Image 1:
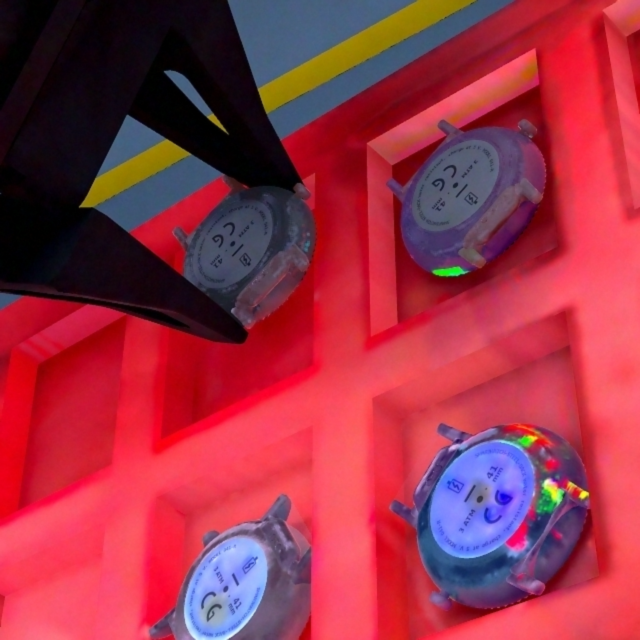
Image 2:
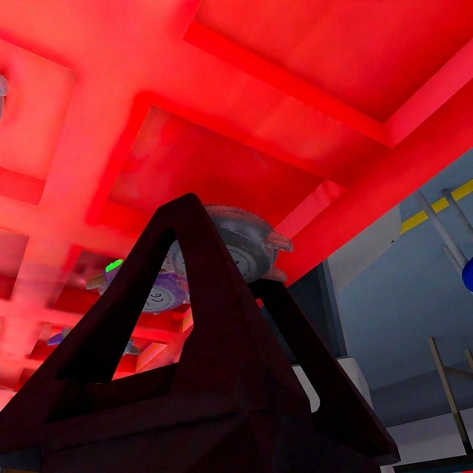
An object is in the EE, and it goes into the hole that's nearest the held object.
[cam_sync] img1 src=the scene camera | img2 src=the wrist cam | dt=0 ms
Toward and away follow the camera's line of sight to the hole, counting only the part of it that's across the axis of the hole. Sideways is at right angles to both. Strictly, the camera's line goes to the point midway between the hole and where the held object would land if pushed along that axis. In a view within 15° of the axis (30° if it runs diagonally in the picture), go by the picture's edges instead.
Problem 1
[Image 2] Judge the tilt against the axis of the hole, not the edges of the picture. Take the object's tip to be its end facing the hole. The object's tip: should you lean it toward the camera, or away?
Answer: away
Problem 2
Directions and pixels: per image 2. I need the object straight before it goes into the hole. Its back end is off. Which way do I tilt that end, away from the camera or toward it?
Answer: Toward the camera.
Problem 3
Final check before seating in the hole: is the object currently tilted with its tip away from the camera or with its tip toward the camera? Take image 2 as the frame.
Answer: It is tilted with its tip 2° toward the camera.
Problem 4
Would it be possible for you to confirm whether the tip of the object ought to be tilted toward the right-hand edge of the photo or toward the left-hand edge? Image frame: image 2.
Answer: It ought to be tilted toward the left-hand edge.
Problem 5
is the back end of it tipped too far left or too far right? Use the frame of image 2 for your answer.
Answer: left
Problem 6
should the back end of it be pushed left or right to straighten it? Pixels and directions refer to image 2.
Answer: right
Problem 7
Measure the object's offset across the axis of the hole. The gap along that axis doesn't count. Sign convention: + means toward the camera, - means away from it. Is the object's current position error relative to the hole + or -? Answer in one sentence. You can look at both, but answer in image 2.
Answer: The error is -.
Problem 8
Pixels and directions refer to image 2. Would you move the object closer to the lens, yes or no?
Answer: Yes
